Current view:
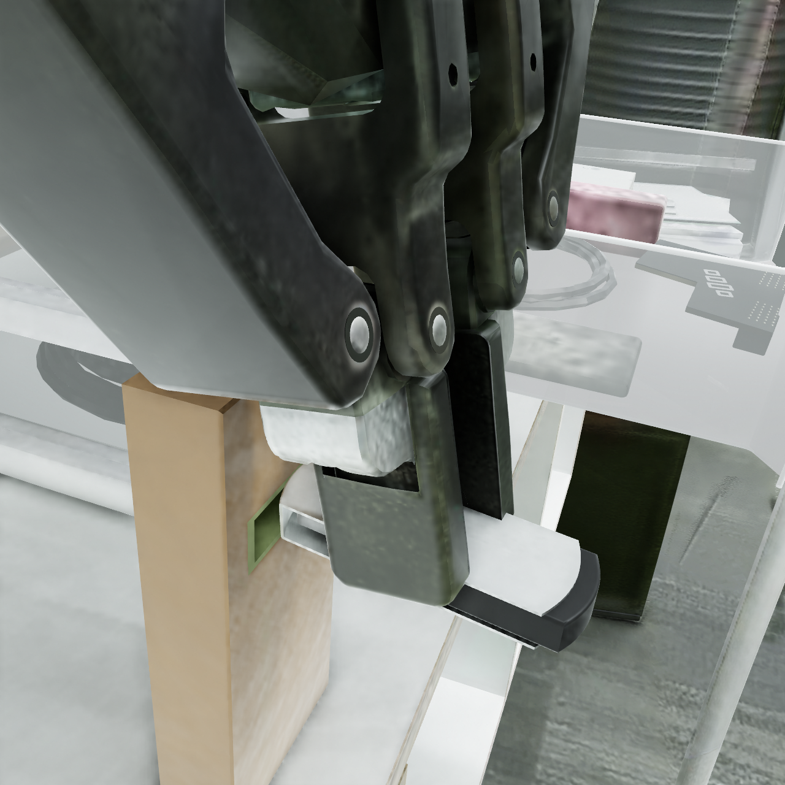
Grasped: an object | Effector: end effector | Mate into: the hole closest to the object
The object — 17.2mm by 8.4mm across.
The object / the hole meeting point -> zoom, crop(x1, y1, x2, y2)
crop(230, 280, 670, 720)
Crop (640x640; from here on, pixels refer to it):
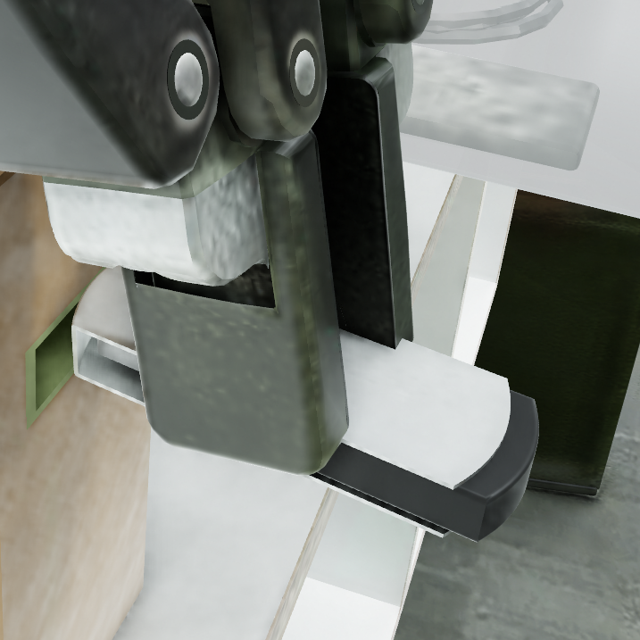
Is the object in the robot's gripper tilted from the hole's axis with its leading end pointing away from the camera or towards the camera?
away
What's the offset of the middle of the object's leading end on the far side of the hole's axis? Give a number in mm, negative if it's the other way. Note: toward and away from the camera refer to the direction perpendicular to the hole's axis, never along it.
-5
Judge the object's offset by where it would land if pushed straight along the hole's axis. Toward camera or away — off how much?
5 mm toward the camera.
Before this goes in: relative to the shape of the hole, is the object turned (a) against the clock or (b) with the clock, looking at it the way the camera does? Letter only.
a
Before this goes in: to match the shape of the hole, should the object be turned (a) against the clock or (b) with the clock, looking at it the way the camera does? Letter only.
b
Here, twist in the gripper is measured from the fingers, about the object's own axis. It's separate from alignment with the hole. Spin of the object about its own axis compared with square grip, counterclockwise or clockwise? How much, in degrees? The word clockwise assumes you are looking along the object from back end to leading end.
counterclockwise, 8°
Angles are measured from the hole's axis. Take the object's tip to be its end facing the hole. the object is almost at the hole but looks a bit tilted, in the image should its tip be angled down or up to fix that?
its tip should be angled down.
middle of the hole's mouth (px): (71, 339)
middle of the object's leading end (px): (87, 297)
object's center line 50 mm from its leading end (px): (473, 456)
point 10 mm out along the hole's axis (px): (143, 361)
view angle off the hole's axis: 68°
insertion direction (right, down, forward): [-0.93, -0.23, 0.28]
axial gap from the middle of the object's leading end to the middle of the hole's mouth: 2 mm
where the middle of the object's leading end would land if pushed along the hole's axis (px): (71, 292)
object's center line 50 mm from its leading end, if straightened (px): (488, 416)
